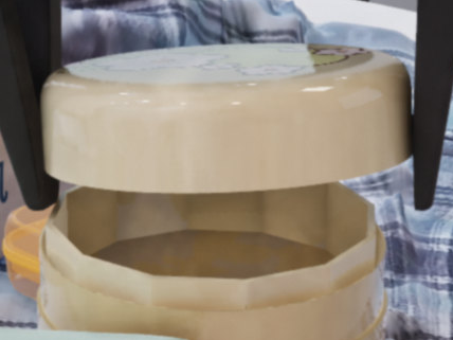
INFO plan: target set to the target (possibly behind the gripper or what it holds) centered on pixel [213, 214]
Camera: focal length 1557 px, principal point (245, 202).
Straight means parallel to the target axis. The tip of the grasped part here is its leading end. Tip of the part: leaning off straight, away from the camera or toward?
Toward

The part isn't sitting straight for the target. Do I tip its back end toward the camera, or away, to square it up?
Toward

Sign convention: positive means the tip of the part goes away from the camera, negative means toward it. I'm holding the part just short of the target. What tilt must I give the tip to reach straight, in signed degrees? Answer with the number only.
9.5

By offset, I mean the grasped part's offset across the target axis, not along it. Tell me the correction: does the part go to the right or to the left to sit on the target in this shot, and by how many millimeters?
To the left, 3.0 millimeters

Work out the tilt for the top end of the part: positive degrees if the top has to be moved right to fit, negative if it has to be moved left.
+3.3°

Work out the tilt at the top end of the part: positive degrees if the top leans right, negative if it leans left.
-3.3°
